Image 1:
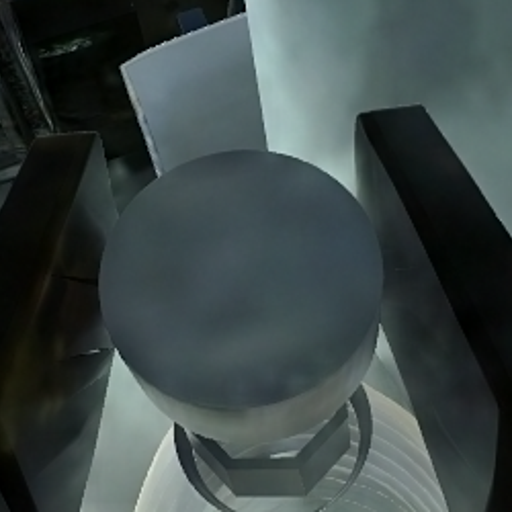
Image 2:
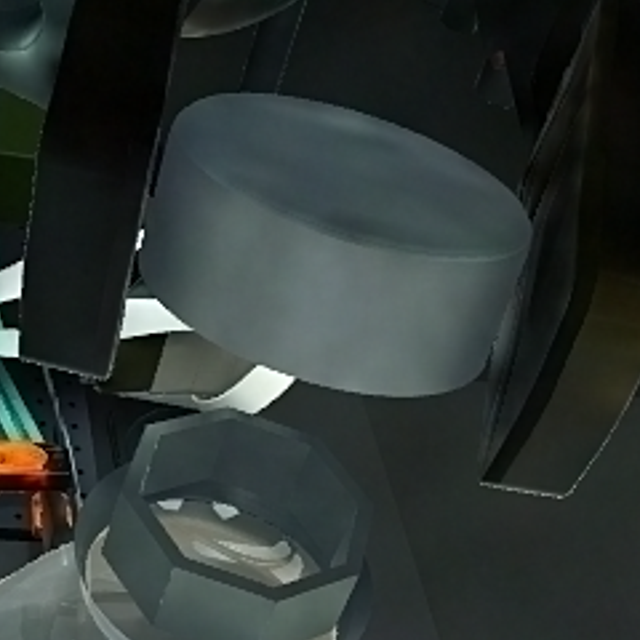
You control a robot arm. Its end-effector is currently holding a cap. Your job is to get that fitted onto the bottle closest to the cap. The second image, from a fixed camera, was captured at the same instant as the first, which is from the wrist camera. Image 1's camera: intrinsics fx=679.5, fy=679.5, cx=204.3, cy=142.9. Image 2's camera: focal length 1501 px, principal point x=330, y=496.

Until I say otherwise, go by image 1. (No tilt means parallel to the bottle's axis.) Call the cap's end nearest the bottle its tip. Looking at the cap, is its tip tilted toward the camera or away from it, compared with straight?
away
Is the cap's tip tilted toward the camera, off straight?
No.
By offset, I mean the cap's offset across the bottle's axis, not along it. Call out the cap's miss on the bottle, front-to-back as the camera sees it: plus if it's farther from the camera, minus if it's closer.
-2.0 mm
